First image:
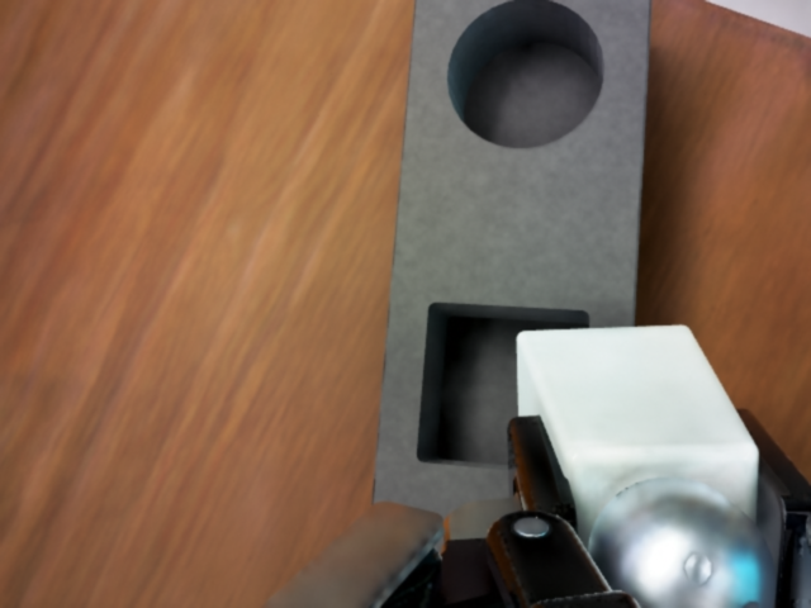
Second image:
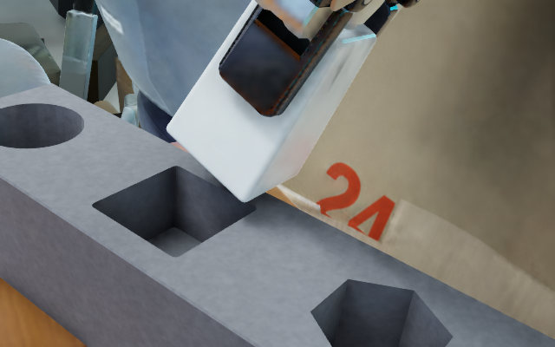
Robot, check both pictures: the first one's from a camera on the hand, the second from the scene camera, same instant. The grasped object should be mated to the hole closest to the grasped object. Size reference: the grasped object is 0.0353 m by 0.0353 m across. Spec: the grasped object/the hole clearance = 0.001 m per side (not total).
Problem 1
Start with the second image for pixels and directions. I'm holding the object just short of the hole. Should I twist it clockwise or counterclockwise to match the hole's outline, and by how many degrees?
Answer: Clockwise, 5.0 degrees.
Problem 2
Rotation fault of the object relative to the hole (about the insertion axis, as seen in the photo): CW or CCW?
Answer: CCW
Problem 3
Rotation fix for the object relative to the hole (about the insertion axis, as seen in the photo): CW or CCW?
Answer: CW
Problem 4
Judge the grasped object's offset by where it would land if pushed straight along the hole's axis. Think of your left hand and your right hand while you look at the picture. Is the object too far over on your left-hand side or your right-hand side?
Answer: It's too far over on the right-hand side.
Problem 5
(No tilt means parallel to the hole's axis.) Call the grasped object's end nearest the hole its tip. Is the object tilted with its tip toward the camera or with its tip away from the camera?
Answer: It's tilted 6.2° with its tip away from the camera.
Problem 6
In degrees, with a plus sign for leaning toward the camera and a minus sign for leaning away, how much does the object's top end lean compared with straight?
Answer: +6.2°
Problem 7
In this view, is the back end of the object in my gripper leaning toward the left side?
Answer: No
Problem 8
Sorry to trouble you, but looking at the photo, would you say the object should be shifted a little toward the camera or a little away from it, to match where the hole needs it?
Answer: toward
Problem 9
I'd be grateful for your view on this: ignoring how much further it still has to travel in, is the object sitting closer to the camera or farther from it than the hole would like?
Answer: farther
